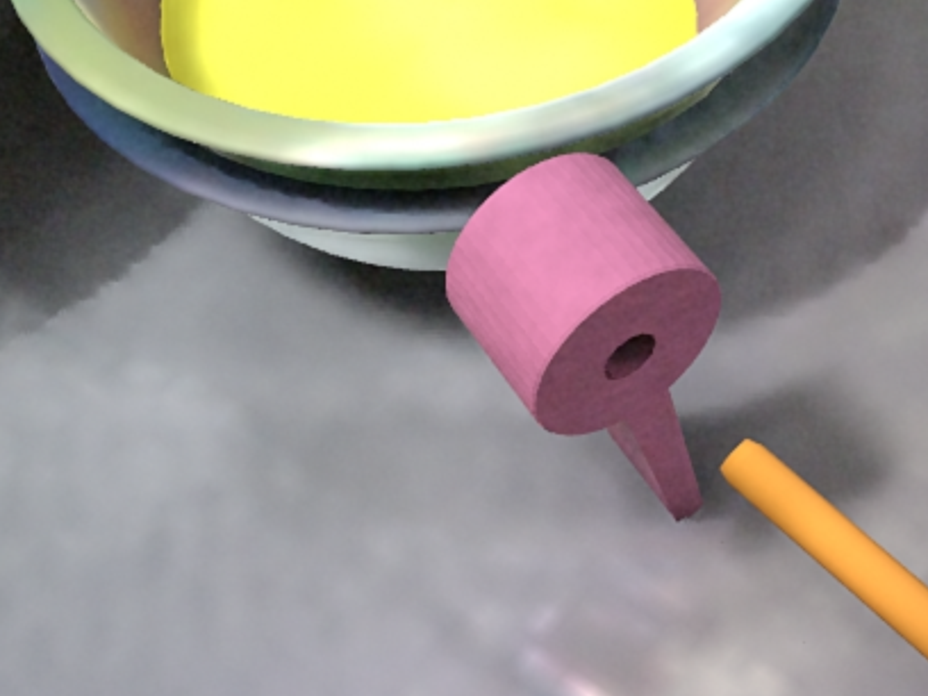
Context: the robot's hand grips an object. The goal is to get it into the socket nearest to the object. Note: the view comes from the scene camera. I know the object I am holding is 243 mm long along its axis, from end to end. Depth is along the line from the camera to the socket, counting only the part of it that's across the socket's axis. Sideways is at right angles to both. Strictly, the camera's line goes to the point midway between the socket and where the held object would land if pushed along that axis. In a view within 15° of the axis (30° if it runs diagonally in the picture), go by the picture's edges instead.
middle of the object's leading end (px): [733, 454]
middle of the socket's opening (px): [629, 357]
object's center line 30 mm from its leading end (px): [913, 610]
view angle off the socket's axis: 61°
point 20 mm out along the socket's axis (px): [711, 456]
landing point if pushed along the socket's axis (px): [631, 331]
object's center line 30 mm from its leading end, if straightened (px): [882, 633]

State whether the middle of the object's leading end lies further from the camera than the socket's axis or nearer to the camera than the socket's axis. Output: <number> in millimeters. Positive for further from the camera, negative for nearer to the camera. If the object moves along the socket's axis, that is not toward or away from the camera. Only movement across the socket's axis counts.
-5.4

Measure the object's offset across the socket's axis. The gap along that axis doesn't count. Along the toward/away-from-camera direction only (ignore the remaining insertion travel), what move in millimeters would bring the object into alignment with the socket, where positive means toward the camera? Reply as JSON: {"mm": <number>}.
{"mm": -5.4}

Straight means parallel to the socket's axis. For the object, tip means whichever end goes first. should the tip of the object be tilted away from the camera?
yes

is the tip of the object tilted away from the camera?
no

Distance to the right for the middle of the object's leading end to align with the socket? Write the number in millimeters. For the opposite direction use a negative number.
-2.5

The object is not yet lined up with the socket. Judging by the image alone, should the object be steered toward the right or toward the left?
Toward the left

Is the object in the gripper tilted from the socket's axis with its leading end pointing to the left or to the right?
left

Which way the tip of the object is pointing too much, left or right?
It points too much to the left.
